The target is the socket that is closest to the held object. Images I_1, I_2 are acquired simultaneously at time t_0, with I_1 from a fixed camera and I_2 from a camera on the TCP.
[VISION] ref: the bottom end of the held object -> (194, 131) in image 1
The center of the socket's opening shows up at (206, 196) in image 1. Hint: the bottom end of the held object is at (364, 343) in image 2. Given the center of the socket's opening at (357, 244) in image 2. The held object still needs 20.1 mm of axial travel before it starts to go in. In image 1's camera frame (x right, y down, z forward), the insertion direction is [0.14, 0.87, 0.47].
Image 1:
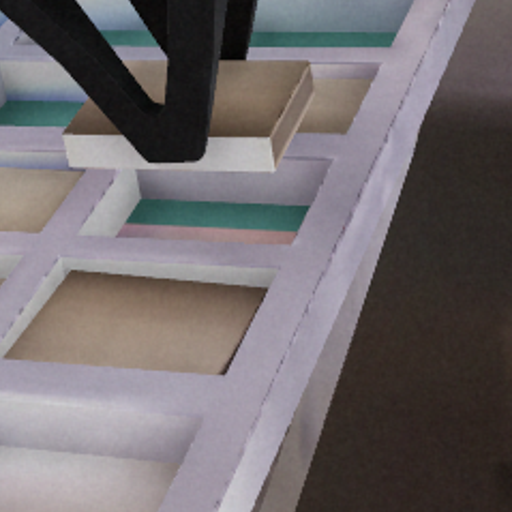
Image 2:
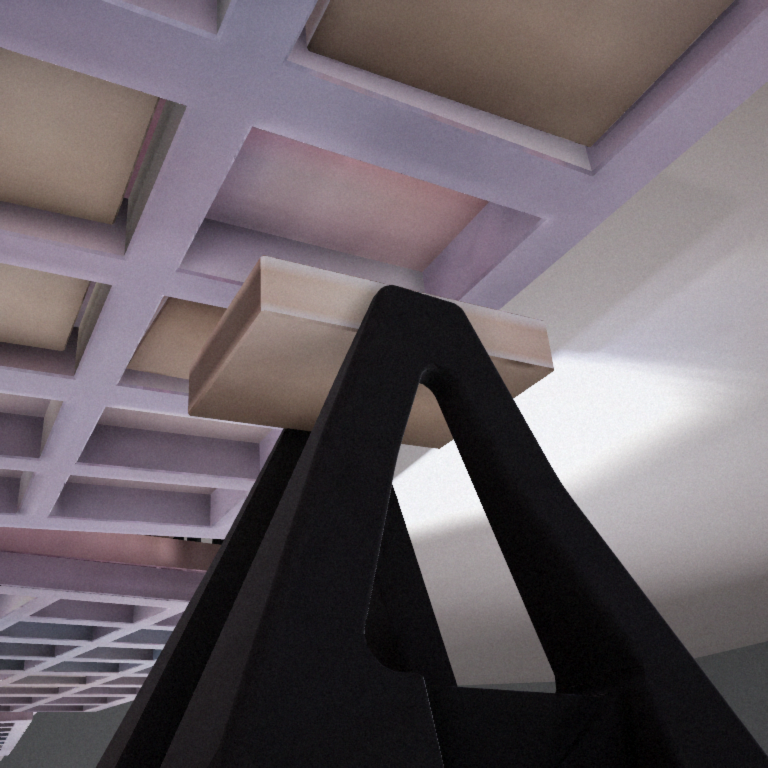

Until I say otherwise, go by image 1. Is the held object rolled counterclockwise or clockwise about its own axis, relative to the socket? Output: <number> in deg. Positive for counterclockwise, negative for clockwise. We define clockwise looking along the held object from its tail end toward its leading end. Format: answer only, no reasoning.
1

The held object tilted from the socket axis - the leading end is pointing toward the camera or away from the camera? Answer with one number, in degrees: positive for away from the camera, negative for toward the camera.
1

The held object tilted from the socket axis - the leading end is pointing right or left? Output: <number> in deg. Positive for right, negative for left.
1

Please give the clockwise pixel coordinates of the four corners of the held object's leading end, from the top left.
(122, 93), (315, 95), (275, 173), (69, 168)

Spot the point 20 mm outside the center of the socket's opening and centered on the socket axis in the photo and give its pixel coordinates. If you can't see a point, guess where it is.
(194, 127)

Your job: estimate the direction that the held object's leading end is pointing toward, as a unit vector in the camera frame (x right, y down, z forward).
[0.15, 0.86, 0.48]

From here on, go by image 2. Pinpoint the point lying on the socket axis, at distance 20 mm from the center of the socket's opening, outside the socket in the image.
(365, 337)

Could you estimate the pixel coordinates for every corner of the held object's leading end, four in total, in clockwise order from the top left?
(261, 252), (546, 319), (435, 405), (188, 365)

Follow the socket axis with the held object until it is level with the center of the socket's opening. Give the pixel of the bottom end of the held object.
(356, 251)

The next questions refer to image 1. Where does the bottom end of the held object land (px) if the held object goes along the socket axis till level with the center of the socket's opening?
(206, 200)
